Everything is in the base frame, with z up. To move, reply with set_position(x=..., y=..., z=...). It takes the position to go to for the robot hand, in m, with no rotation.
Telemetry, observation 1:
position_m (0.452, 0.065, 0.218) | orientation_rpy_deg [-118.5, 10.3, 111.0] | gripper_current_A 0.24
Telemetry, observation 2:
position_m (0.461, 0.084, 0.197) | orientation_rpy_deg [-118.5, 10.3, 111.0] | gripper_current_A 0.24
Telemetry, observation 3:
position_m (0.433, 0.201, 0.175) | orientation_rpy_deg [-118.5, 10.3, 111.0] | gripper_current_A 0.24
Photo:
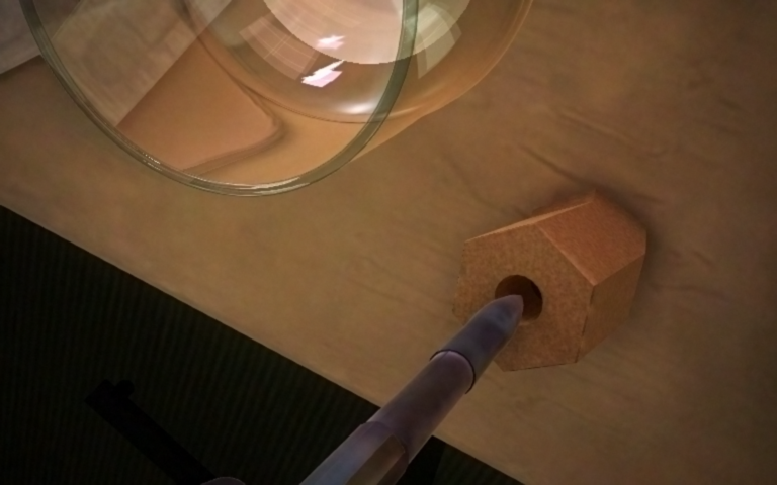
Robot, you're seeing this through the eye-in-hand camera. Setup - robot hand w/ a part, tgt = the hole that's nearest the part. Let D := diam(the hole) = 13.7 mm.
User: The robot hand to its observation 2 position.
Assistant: set_position(x=0.461, y=0.084, z=0.197)
